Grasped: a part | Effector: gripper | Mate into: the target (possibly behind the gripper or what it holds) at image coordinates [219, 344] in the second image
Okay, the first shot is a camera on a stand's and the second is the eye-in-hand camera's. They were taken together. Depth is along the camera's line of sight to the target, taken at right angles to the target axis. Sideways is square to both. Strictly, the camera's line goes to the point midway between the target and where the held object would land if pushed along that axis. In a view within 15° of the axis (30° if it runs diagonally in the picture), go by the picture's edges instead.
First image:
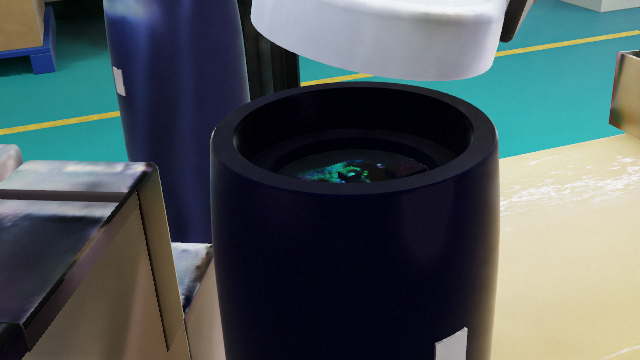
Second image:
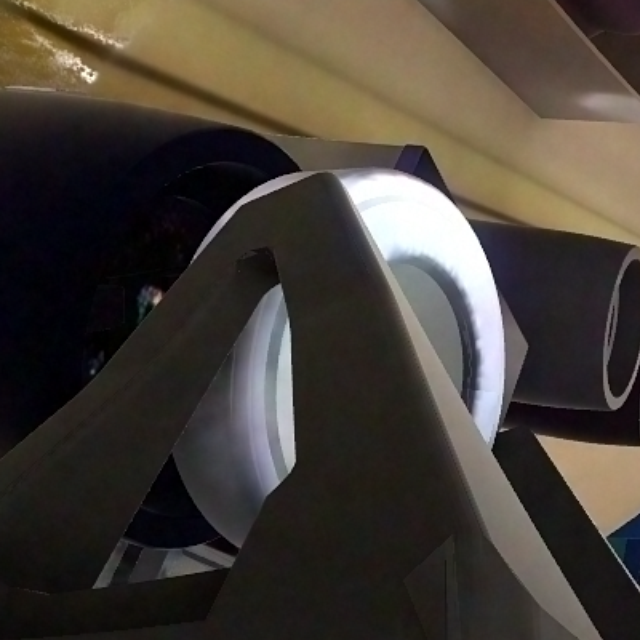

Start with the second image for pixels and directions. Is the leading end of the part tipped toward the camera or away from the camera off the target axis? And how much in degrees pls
10.8 degrees away
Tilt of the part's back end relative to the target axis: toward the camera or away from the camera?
Toward
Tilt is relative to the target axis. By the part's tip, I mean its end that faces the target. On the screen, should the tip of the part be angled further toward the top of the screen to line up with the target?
Yes
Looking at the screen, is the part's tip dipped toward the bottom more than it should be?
Yes
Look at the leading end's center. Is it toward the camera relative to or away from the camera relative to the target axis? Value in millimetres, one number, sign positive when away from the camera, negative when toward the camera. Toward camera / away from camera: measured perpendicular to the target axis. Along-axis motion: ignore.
-5
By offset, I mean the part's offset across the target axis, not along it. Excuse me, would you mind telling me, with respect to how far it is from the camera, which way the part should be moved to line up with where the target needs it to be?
Farther from the camera
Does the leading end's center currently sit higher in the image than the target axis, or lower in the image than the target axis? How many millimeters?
0 mm
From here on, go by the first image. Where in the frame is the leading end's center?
(372, 33)
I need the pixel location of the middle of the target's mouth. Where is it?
(352, 127)
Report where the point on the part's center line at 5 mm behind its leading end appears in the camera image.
(376, 13)
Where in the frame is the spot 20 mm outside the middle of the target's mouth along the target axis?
(350, 52)
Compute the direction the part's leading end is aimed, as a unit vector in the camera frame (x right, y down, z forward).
[-0.16, 0.86, 0.49]
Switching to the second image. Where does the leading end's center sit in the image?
(322, 369)
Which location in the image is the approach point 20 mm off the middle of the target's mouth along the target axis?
(316, 369)
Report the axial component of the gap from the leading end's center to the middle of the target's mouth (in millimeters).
24
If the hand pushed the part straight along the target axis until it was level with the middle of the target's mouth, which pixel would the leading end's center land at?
(200, 338)
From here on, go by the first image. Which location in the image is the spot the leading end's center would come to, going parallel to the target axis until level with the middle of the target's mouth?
(372, 124)
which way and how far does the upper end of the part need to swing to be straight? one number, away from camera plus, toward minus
+1.6°
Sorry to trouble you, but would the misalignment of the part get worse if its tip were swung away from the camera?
Yes
